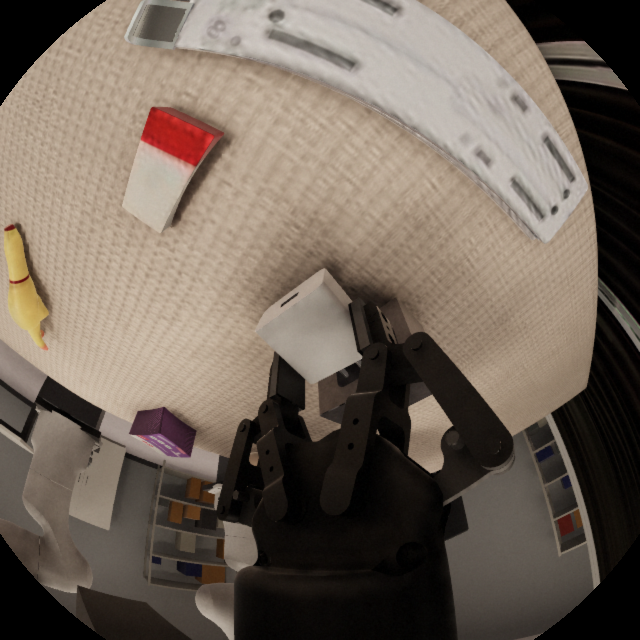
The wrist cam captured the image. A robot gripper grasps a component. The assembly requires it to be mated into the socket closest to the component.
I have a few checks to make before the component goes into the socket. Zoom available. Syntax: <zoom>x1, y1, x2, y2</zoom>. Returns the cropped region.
<zoom>240, 270, 430, 460</zoom>
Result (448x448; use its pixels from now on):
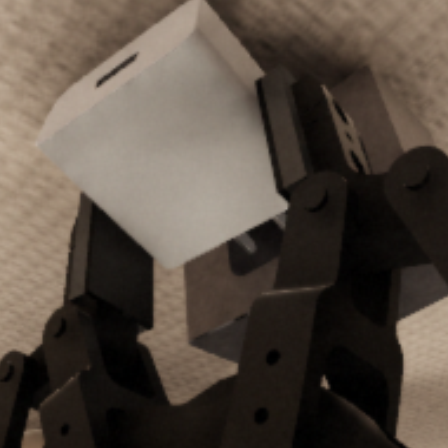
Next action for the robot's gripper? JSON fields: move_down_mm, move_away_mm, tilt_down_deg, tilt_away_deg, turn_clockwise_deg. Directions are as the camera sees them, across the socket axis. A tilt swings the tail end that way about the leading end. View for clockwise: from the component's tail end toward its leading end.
{"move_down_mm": -12.0, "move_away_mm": 4.4, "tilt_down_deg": 12, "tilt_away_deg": -8, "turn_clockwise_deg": 2}
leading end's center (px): (272, 241)
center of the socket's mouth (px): (294, 203)
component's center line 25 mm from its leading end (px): (218, 182)
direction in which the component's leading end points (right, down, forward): [0.62, 0.69, 0.36]
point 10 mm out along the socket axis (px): (272, 188)
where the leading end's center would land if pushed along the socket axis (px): (279, 245)
